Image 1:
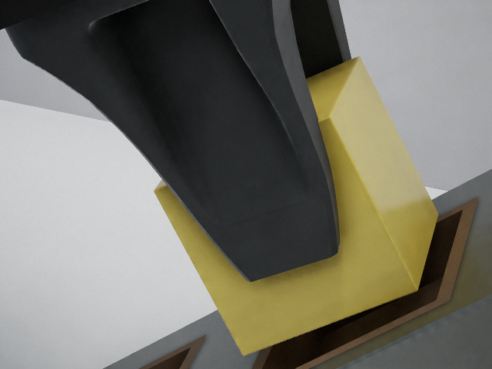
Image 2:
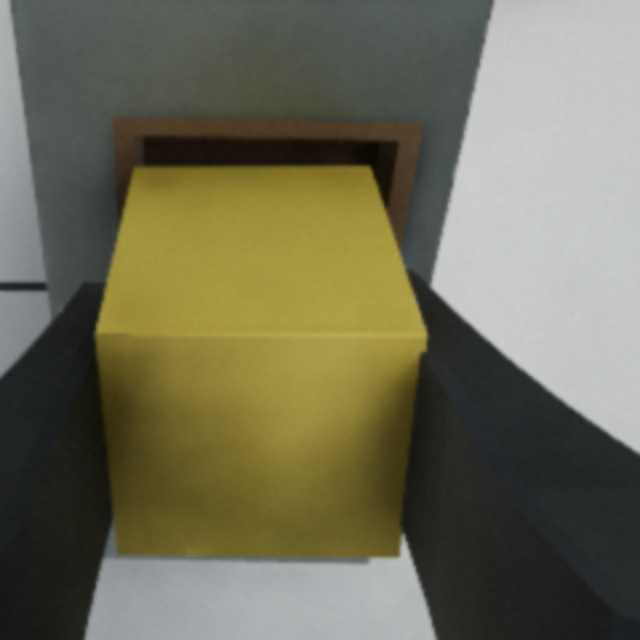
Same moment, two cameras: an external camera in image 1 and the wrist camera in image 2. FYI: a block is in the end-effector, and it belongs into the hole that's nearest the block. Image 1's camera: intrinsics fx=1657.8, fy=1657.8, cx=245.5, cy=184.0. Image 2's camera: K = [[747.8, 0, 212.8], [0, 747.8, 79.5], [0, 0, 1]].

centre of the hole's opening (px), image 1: (360, 296)
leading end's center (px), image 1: (344, 283)
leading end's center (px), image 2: (251, 263)
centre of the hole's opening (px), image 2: (260, 239)
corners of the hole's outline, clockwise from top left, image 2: (134, 135), (399, 140), (367, 328), (142, 323)
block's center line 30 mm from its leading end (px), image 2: (256, 395)
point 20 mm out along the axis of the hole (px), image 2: (265, 326)
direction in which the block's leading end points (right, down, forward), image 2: [0.02, -0.40, 0.92]
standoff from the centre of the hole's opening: 3.7 mm
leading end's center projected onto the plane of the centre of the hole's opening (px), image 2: (250, 249)
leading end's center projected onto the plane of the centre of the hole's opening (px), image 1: (353, 297)
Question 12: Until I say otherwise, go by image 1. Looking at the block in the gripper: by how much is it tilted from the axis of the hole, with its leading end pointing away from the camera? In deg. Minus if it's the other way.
2
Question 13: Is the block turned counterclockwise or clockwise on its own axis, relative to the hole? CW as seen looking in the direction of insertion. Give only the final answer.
counterclockwise
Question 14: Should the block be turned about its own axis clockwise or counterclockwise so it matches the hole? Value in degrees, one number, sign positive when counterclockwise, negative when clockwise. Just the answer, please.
-2
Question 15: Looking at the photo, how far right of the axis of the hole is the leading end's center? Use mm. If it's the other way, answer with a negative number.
-1.4
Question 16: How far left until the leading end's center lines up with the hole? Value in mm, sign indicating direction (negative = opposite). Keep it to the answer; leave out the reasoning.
-1.4
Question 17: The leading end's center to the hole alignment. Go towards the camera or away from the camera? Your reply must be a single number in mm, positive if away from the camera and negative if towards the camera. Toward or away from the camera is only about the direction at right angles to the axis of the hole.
-2.5
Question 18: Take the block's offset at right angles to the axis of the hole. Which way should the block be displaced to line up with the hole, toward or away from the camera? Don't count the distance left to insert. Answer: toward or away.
toward
